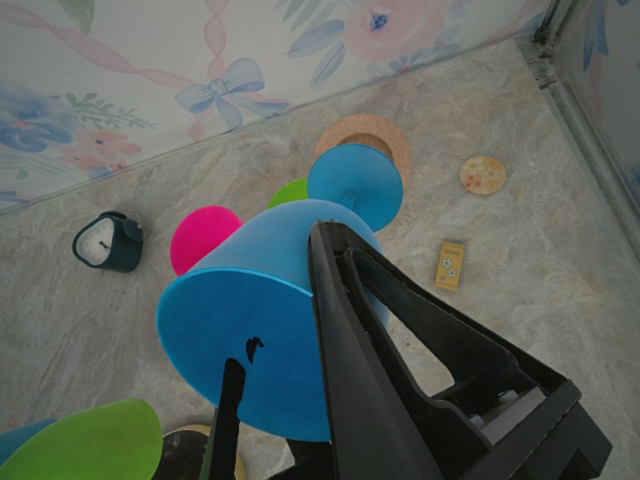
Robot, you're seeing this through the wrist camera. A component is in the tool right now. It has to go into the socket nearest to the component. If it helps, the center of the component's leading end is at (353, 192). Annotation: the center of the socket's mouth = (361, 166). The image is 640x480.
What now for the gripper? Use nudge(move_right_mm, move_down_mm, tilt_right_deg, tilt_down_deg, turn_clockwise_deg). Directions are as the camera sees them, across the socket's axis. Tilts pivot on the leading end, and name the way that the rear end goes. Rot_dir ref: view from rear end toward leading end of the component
nudge(6.2, 3.4, 10, -8, 0)
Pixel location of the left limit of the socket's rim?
(328, 166)
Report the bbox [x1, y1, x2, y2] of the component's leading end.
[307, 143, 402, 234]
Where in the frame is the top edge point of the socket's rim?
(362, 132)
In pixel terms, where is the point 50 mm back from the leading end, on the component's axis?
(338, 219)
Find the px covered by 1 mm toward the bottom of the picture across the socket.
0.8
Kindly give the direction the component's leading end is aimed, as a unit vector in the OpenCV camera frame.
[0.28, -0.48, 0.83]
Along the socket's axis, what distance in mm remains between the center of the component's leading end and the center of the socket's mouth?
Unclear from nearly end-on: roughly 135 to 176 mm. A look from the side would help.
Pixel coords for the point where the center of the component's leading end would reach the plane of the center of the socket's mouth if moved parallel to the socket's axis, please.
(356, 163)
